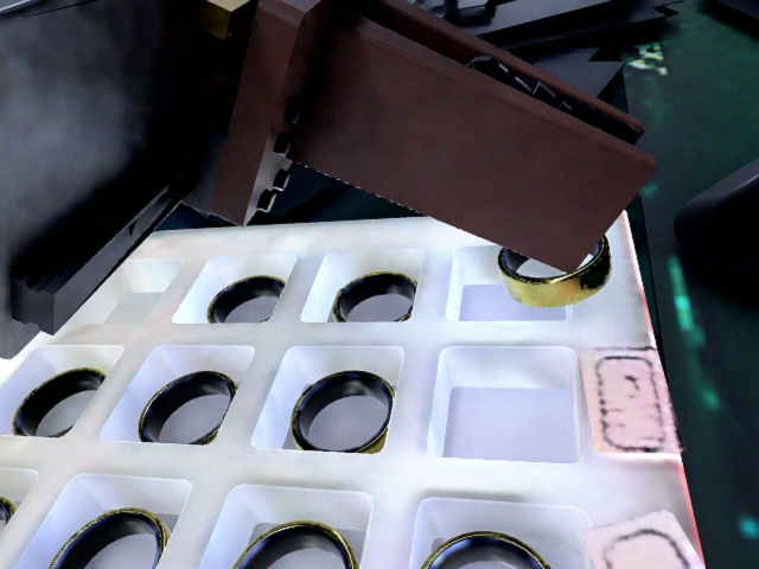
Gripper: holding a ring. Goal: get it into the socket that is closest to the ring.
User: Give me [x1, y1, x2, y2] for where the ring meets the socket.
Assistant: [310, 100, 730, 520]
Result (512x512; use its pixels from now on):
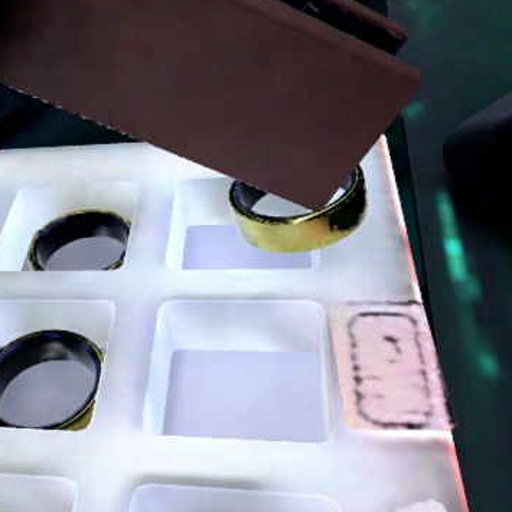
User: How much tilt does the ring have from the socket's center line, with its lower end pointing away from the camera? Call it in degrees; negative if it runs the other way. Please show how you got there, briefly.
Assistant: If it were straight, the ring would be seen about 50° from end-on
It's seen about 54° from end-on
Its top leans 54 - 50 = 4° further from the camera, so its lower end points nearer to the camera
=> -4
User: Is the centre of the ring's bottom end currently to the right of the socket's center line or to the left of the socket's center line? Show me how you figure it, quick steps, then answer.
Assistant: Lower end at [300, 214], socket at [242, 219]
Gap along the axis ≈ 4.8 mm
Pushed straight in, it lands at [300, 233]
Its miss has a component of 57.2 px to the right
Scale that way ≈ 5.41 px/mm
Offset = 57.2 / 5.41 = 10.6 mm
=> Right
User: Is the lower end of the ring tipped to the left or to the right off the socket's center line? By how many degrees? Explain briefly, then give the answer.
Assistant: Lower end at [300, 214]
10 mm back along its center line: [290, 168]
If it were straight, that would be at [300, 170]
The difference has a component of 9.2 px to the left
At about 5.96 px/mm, that's 9.2 / 5.96 = 1.5 mm
Its top leans asin(1.5 / 10) = 9° that way, so its lower end points to the right
=> Right, 9°
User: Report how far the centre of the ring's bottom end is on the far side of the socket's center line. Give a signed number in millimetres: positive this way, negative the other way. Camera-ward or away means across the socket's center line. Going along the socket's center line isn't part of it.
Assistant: -4.7
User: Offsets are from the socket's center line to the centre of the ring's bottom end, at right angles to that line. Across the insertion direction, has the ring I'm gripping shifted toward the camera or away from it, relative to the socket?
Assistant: It has shifted toward the camera.
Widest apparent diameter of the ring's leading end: 134 px
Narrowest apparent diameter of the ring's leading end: 75 px
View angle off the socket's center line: 50°
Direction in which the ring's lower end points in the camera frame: [0.32, 0.79, 0.53]
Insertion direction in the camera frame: [0.18, 0.76, 0.62]
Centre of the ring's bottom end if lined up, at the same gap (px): [241, 200]
